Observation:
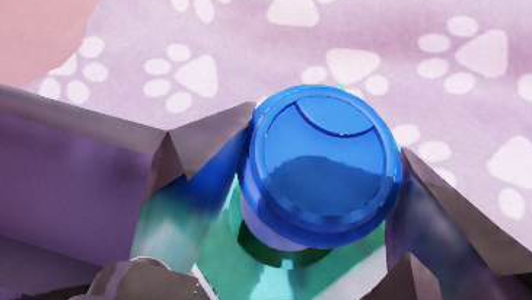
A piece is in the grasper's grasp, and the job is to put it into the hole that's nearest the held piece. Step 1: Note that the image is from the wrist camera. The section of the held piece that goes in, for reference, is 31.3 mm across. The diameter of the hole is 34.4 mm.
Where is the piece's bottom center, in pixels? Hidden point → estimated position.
[286, 203]
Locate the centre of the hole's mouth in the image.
[287, 209]
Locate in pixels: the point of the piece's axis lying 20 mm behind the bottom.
[302, 184]
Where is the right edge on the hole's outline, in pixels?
[347, 206]
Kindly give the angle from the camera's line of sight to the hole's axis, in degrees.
22
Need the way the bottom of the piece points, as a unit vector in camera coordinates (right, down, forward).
[-0.15, 0.44, 0.88]
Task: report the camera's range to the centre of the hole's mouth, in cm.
18.3 cm
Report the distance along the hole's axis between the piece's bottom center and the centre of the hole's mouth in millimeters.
4.6 mm
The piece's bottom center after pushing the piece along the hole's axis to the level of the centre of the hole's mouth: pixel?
[287, 209]
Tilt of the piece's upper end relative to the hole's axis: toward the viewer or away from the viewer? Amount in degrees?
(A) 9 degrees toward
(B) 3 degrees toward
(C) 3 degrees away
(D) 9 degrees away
A
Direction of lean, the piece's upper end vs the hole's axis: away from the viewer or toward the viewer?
Toward
